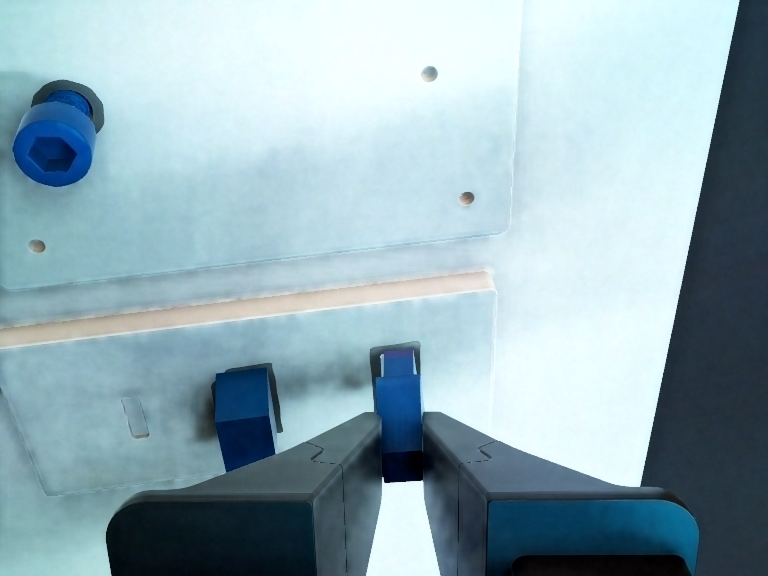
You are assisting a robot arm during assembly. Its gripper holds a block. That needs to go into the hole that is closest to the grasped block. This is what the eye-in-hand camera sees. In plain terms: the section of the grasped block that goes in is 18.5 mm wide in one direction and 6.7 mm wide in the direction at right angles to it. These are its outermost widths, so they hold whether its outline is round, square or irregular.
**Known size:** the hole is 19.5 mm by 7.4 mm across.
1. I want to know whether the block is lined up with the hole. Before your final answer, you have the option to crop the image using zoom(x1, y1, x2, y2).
zoom(290, 240, 610, 560)
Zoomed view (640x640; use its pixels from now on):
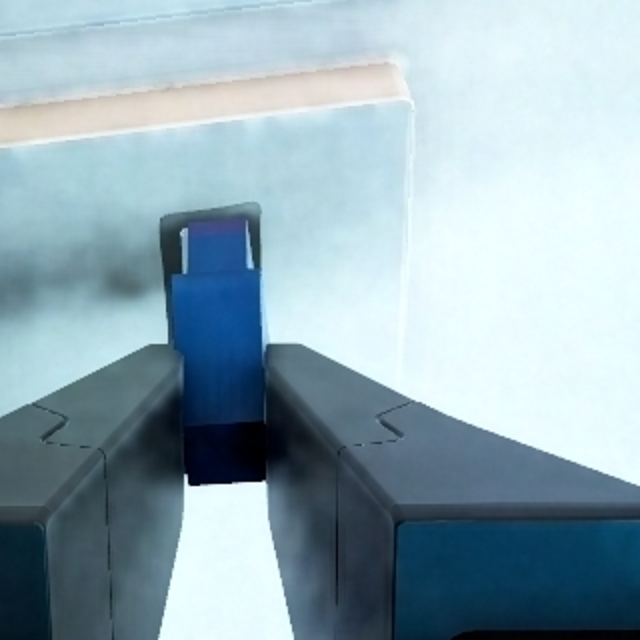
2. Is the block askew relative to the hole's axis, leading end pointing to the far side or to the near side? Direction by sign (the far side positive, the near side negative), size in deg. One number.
-0.4
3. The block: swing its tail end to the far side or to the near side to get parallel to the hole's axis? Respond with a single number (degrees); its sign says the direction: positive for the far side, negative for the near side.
-0.4
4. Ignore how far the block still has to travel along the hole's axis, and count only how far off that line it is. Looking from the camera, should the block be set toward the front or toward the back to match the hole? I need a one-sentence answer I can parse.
It should be set toward the back.
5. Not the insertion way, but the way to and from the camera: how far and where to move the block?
10 mm farther from the camera
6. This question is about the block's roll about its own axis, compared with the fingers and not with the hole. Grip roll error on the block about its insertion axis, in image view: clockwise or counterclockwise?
counterclockwise
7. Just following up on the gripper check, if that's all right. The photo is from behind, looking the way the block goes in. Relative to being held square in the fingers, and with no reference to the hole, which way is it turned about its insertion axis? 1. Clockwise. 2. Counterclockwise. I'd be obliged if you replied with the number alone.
2
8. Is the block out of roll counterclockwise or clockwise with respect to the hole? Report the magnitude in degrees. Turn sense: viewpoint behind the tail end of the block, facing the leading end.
counterclockwise, 4.7°
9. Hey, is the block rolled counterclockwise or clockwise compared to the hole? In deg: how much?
counterclockwise, 4.7°
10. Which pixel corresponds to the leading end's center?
x=226, y=278
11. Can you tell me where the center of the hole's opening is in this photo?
x=213, y=283
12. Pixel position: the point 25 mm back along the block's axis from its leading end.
x=226, y=446
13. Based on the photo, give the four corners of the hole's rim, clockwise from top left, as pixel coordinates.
x=179, y=228, x=240, y=220, x=244, y=335, x=186, y=343
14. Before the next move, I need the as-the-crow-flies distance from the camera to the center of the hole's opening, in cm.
22.0 cm
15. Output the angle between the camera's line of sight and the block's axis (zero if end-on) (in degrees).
44.7°
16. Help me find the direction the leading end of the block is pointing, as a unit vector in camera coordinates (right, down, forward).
[0.02, -0.63, 0.78]
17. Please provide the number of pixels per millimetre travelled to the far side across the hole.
5.9
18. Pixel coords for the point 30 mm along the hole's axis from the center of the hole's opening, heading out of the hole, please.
x=254, y=467
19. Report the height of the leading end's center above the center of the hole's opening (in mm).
10 mm
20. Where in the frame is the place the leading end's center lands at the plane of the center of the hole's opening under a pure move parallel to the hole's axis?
x=212, y=221
